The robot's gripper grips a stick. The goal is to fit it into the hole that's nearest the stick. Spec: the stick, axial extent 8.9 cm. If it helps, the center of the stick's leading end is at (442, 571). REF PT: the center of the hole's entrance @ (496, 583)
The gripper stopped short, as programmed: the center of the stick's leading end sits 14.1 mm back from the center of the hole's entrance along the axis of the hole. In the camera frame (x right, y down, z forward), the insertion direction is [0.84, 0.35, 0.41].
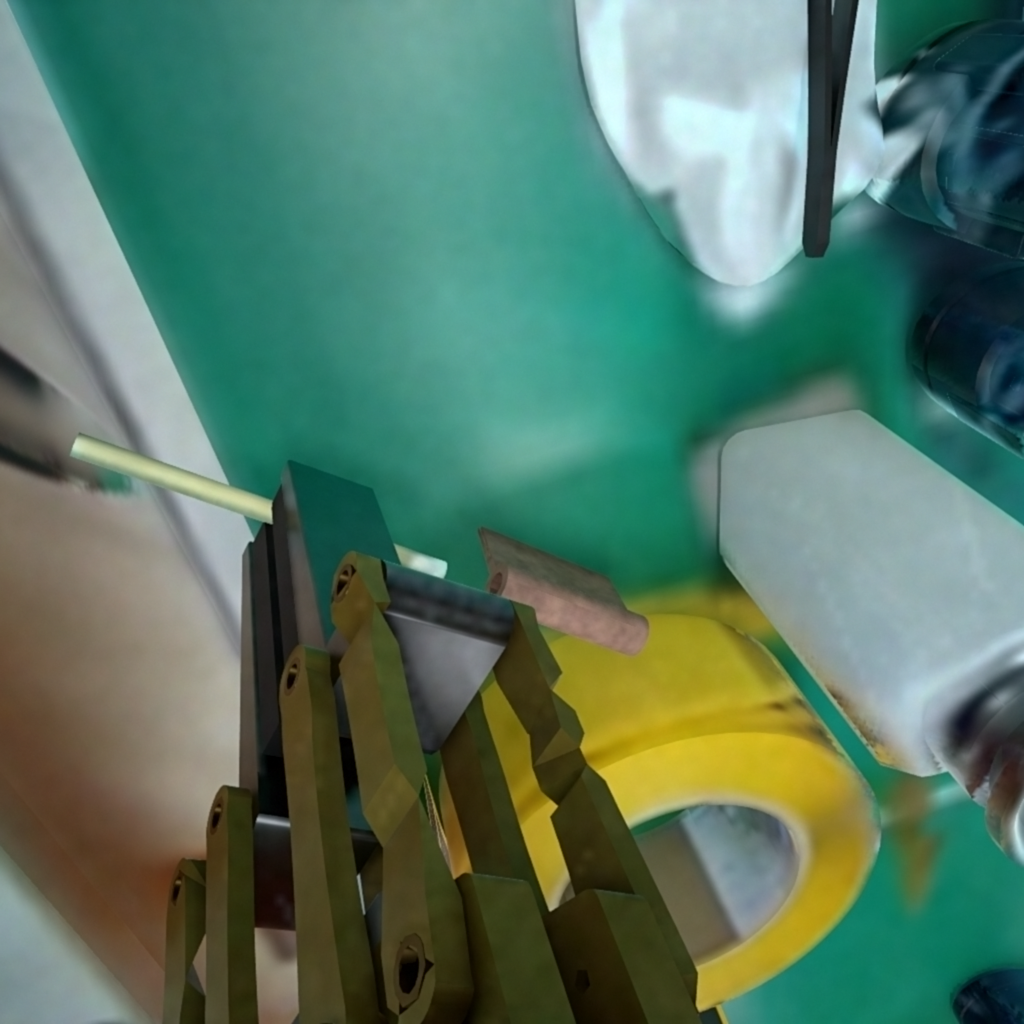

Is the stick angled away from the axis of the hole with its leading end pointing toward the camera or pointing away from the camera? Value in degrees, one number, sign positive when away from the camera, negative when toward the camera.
0
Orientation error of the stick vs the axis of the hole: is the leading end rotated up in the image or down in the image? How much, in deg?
1 degree up
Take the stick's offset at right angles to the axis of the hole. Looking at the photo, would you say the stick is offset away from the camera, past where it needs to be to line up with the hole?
Yes
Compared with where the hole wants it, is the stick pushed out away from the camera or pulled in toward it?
Pushed out
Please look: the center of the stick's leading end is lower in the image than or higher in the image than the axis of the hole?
lower
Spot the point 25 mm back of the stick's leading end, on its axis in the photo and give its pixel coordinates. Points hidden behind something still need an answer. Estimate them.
(350, 540)
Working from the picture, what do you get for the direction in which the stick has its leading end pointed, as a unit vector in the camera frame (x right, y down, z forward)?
[0.85, 0.33, 0.41]
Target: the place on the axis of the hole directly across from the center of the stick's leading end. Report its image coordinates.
(448, 565)
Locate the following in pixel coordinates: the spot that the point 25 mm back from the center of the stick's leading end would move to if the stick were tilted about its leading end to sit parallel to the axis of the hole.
(351, 538)
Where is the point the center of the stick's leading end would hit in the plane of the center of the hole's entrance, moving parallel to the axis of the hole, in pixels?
(489, 589)
